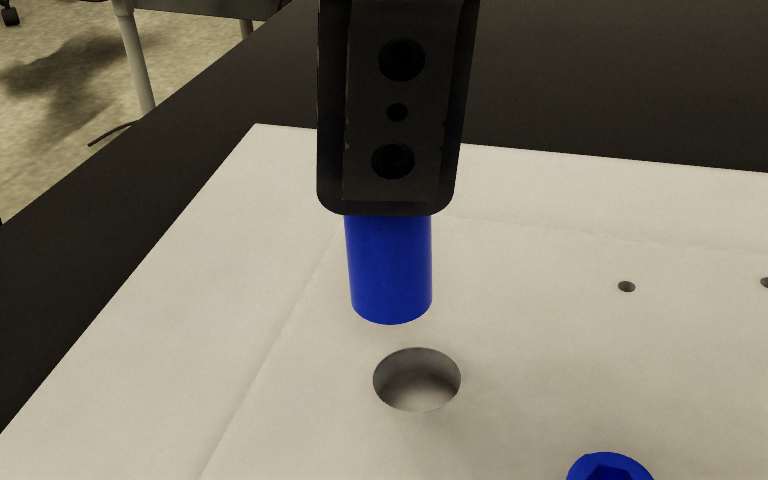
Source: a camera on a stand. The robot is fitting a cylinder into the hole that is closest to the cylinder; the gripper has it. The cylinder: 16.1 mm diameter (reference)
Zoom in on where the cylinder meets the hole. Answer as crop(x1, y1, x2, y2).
crop(240, 180, 520, 460)
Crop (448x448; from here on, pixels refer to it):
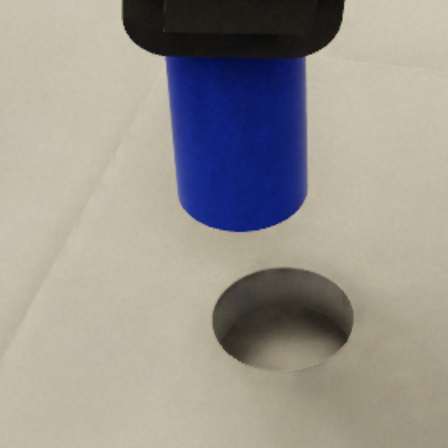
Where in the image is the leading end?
[242, 190]
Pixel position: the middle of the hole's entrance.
[282, 316]
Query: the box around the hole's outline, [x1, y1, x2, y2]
[213, 267, 352, 370]
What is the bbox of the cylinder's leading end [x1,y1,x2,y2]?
[177, 149, 307, 234]
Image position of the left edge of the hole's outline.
[212, 320]
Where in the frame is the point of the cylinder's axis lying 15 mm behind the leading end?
[237, 93]
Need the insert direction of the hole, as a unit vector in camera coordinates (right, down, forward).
[0.06, 0.80, 0.60]
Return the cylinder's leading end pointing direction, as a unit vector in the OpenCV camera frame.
[0.05, 0.80, 0.60]
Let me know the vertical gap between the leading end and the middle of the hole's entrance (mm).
12 mm
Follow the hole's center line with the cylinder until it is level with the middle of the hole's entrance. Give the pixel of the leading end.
[247, 262]
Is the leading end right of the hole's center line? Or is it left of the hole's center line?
Left
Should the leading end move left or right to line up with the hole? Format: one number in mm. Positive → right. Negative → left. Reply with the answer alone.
4
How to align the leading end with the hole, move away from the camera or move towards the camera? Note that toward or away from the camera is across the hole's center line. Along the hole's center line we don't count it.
Towards
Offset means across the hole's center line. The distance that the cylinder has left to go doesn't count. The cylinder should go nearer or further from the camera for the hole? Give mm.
Nearer, 10 mm.
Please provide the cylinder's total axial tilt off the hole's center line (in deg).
1 degree
